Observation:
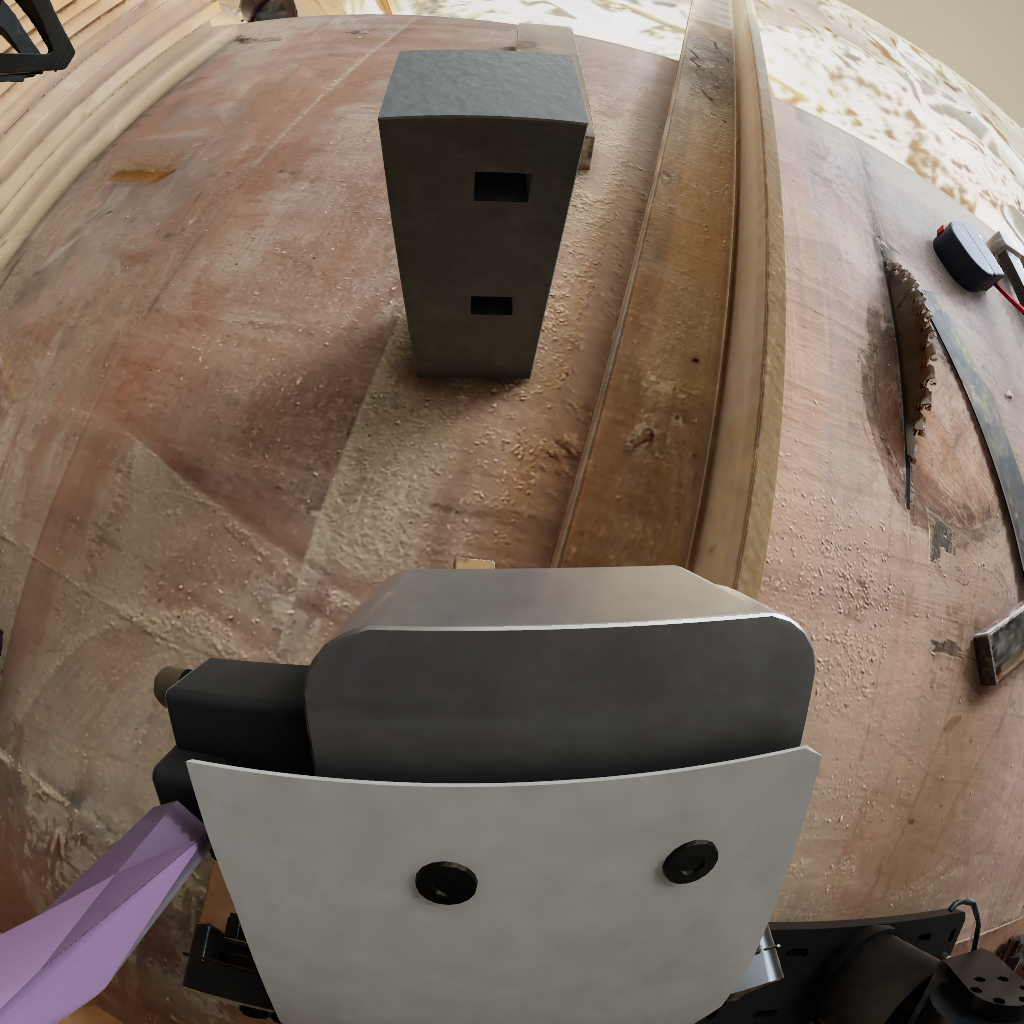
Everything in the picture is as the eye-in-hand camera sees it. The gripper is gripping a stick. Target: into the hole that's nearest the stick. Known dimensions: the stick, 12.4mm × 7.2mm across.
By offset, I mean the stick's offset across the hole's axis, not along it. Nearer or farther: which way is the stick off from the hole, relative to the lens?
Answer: Nearer
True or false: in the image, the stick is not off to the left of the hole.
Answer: False
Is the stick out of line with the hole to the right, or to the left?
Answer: left
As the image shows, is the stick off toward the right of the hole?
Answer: No
